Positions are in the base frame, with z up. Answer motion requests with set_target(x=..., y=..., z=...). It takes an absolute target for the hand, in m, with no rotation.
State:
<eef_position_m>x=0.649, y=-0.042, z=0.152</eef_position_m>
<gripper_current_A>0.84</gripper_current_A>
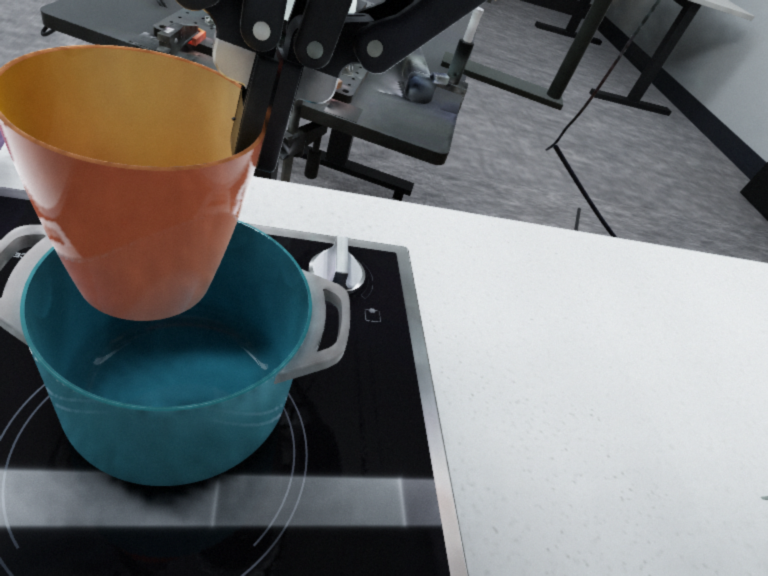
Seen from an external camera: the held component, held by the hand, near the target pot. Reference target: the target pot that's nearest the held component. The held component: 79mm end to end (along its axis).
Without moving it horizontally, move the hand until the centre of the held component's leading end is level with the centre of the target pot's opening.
set_target(x=0.649, y=-0.042, z=0.148)
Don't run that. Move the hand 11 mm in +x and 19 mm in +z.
set_target(x=0.660, y=-0.042, z=0.171)
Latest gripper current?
0.84 A
